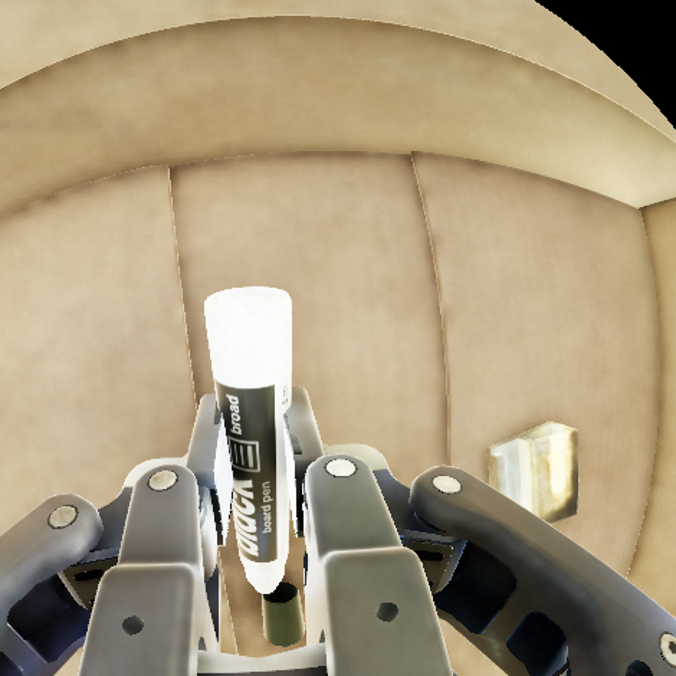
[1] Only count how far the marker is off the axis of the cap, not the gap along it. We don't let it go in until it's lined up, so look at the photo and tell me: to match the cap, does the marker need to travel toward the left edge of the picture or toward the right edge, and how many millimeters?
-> Toward the right edge, 5.5 mm

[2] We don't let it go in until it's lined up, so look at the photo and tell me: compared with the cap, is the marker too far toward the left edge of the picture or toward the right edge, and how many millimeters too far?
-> Toward the left edge, 5.5 mm

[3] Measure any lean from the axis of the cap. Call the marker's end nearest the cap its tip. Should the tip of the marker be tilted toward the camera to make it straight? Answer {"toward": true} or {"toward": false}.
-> {"toward": true}

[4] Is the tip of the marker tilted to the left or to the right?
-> The tip is tilted to the left.

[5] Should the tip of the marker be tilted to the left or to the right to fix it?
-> The tip should be tilted to the right.

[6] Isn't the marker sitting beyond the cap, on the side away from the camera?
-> No

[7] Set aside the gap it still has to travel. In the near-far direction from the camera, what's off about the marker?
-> It's too near the camera.

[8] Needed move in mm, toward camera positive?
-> -3.1 mm
